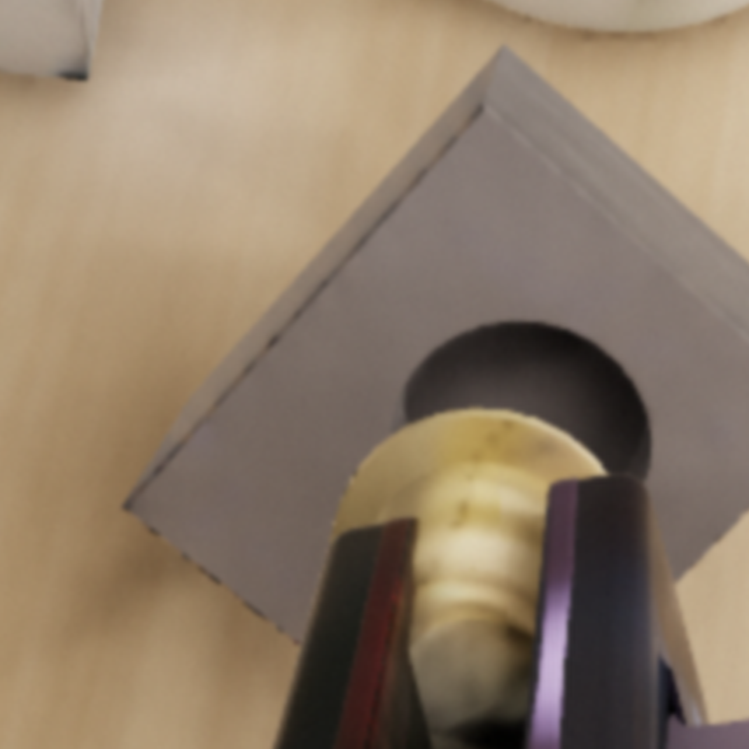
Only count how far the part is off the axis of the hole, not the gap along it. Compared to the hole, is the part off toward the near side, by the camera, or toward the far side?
Toward the near side, 6.7 mm.

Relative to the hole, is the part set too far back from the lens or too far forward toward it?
Too far forward toward the lens, 6.7 mm.

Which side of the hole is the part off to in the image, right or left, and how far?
Left, 1.8 mm

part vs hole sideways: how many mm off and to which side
1.8 mm, left
